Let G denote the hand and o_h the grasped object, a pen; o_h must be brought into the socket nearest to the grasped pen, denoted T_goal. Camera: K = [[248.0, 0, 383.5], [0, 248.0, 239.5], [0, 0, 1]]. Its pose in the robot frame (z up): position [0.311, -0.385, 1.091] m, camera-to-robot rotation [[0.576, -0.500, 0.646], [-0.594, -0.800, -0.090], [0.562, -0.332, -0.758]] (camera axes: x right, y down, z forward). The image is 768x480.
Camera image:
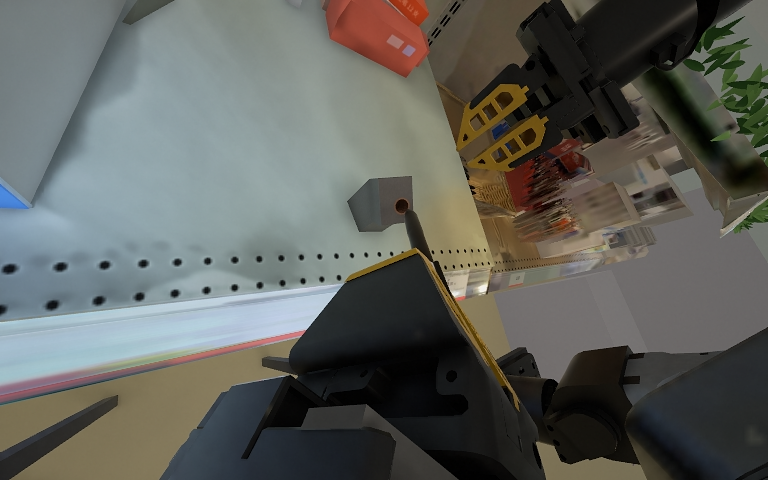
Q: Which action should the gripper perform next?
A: Swing the pen's back end 17 degrees toward the top of the picture and 14 degrees further from the camera, pivoting on its leading end. Move the pen 2 mm toward the top of the picture and 1 mm further from the camera. Then push it straight in.
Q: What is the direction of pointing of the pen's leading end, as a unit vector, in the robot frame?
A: [0.79, 0.28, -0.54]
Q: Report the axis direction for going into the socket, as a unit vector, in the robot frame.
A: [0.52, 0.28, -0.81]
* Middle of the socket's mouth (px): (401, 206)
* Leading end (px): (408, 210)
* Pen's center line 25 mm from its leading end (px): (411, 221)
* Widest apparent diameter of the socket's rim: 14 px
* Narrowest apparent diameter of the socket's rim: 13 px
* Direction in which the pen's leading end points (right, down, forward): [-0.02, -0.44, 0.90]
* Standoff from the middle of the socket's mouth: 19 mm
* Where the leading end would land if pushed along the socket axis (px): (400, 208)
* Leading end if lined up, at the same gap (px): (410, 208)
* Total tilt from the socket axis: 22 degrees
